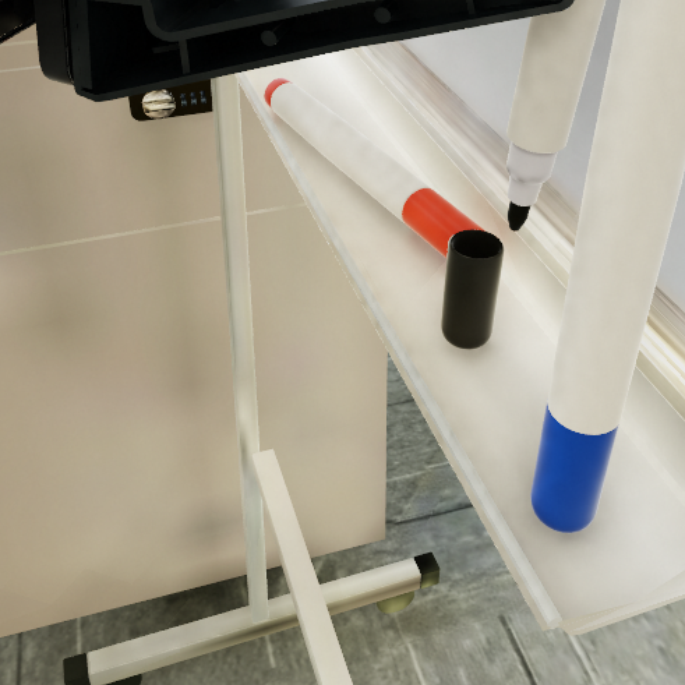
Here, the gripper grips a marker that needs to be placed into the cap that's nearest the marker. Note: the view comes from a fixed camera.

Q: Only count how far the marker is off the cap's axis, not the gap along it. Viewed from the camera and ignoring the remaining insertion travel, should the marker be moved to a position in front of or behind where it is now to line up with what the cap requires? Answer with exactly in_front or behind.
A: in_front
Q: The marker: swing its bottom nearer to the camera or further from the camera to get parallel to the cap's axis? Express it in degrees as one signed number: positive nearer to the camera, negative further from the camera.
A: 1
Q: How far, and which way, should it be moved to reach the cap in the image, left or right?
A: 6.8 mm left
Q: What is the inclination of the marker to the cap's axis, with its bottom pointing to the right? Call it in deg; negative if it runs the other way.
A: -6
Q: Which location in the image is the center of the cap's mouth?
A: (476, 244)
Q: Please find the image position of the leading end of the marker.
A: (513, 230)
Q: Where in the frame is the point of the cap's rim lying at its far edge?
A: (478, 231)
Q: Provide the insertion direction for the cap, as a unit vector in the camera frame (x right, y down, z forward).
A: [0.00, 0.86, 0.51]
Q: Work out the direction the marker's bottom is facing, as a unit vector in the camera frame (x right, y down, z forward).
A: [-0.10, 0.84, 0.54]
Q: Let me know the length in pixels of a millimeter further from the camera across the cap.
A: 3.0
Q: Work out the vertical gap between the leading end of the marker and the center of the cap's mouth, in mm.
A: 2.6
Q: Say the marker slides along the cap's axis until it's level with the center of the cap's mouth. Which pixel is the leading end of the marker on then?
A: (512, 241)
